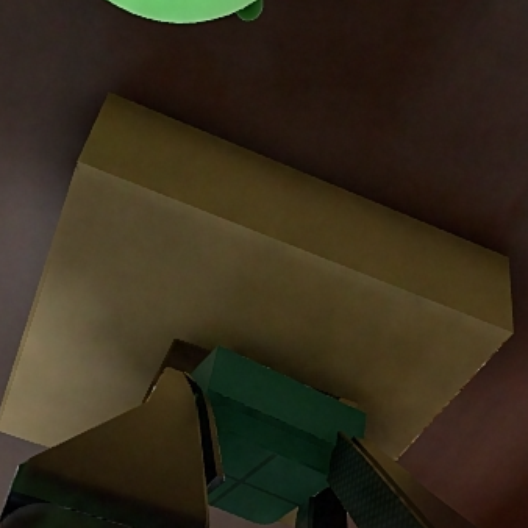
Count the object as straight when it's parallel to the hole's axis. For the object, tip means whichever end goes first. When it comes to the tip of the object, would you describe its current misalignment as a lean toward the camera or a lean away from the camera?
Toward

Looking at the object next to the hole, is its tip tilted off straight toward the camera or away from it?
Its tip is tilted off toward the camera.

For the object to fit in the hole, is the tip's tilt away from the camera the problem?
No

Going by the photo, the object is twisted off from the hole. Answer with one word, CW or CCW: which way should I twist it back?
CCW

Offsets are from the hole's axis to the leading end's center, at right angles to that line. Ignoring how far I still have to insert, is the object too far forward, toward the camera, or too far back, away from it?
It's too far forward.

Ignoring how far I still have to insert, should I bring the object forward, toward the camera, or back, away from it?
I should bring it back.

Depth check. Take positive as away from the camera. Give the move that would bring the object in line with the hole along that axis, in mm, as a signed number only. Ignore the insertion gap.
+6.2

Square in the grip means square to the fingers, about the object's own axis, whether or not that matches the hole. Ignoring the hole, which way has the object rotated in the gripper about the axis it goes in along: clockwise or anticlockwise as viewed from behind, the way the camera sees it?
clockwise

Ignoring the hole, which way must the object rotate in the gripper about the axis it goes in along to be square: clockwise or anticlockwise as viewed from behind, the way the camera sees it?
anticlockwise

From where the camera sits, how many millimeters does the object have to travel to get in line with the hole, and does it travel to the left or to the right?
3.2 mm, to the left
